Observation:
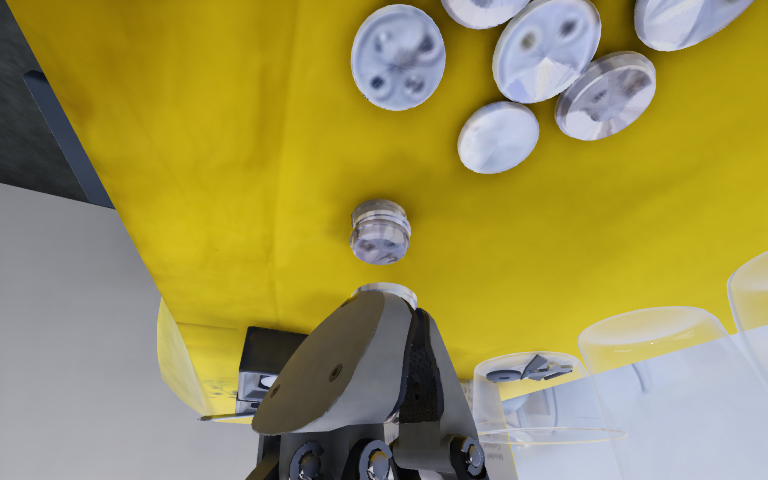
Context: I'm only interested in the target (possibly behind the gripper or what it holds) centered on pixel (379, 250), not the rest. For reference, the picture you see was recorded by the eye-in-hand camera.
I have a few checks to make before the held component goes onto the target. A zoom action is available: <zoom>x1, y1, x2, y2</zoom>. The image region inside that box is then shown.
<zoom>320, 200, 450, 330</zoom>
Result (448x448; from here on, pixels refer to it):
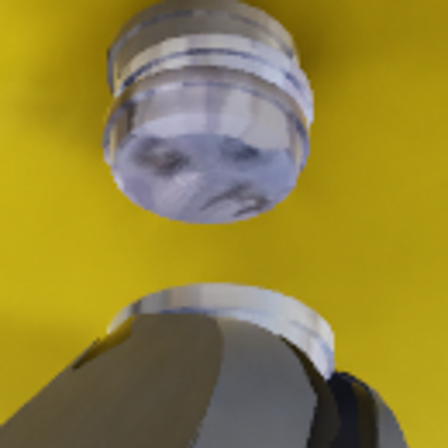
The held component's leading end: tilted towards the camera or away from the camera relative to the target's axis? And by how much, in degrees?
1° away
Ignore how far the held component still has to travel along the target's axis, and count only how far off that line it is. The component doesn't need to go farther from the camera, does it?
No, it doesn't.
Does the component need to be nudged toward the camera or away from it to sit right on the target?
Toward it
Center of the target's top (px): (204, 172)
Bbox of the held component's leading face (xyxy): [107, 280, 333, 388]
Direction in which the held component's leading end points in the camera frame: [0.03, -0.78, 0.63]
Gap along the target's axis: 20.0 mm
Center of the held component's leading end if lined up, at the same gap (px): (199, 317)
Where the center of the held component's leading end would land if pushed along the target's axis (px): (223, 196)
